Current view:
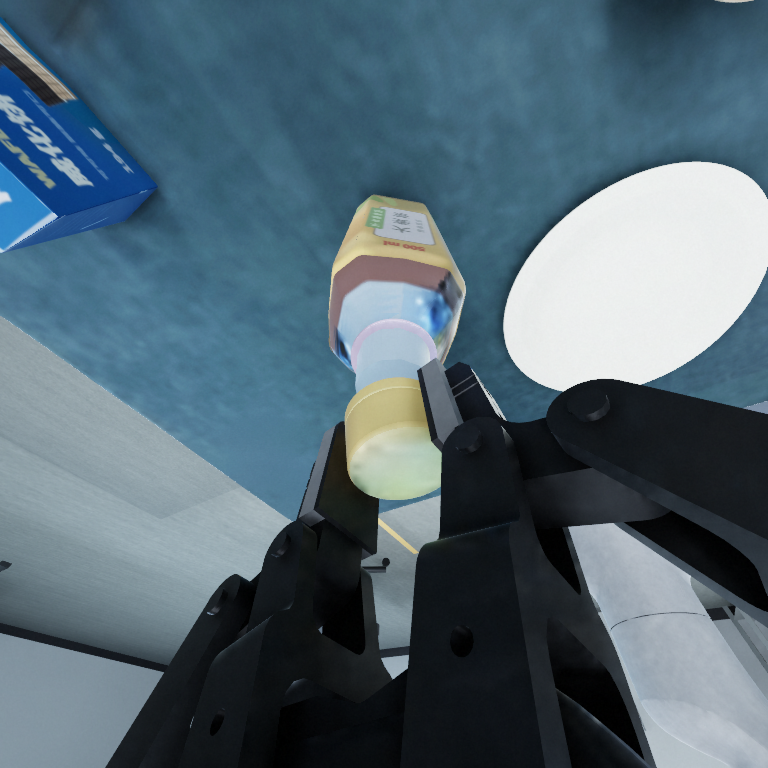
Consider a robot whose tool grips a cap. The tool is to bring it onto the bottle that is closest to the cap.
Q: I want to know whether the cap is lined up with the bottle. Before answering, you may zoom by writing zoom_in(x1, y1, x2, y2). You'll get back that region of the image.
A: zoom_in(310, 290, 520, 500)
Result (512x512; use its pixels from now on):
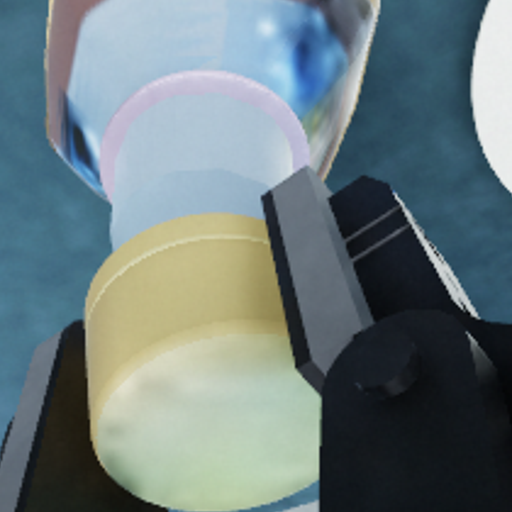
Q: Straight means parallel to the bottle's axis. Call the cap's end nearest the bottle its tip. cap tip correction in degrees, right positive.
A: 8
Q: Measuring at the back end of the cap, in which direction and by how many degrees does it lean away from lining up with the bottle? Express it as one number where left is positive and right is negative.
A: -8°
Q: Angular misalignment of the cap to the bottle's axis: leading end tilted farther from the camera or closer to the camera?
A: farther
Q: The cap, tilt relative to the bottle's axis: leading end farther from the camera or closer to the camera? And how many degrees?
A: farther, 2°
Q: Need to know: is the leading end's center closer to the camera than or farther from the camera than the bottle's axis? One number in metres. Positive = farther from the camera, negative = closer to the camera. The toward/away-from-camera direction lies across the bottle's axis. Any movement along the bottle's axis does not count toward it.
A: 0.0027
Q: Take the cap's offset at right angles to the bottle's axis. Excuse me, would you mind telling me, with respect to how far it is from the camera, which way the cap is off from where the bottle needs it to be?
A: Too far from the camera
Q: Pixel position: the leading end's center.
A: (205, 309)
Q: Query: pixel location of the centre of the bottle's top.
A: (204, 246)
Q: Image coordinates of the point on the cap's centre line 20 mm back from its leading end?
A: (228, 428)
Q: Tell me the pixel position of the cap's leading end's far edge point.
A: (204, 391)
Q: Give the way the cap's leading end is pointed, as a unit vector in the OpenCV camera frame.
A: [-0.10, -0.59, 0.80]
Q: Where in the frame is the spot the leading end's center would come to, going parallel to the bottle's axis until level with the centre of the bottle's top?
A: (205, 261)
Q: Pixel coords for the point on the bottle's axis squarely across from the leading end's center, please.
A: (204, 294)
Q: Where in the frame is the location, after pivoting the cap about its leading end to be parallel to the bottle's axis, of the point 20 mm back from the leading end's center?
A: (204, 432)
